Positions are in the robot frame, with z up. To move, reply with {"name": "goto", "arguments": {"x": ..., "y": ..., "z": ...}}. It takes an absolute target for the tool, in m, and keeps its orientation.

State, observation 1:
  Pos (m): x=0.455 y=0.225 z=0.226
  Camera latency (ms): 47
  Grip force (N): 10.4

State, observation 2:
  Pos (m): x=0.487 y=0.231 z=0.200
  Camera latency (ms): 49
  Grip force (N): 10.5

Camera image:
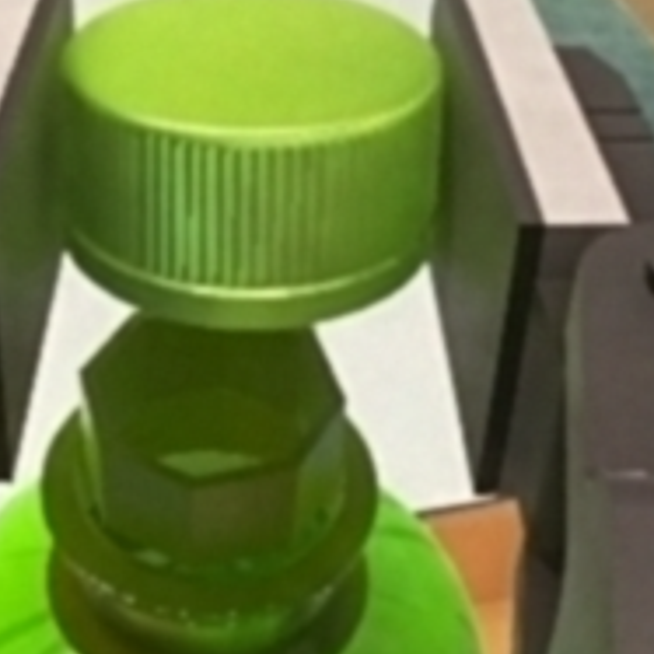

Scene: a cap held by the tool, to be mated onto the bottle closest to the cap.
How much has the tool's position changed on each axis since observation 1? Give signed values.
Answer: x=0.032 y=0.006 z=-0.026

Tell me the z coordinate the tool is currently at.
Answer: 0.200 m

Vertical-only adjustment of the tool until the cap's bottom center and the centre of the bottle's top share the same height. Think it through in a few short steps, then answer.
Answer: Now at x=0.487 y=0.231 z=0.200
Move by x=0.000 y=0.000 z=-0.021
x: 0.487 + 0.000 = 0.487
y: 0.231 + 0.000 = 0.231
z: 0.200 - 0.021 = 0.179
Answer: {"name": "goto", "arguments": {"x": 0.487, "y": 0.231, "z": 0.179}}
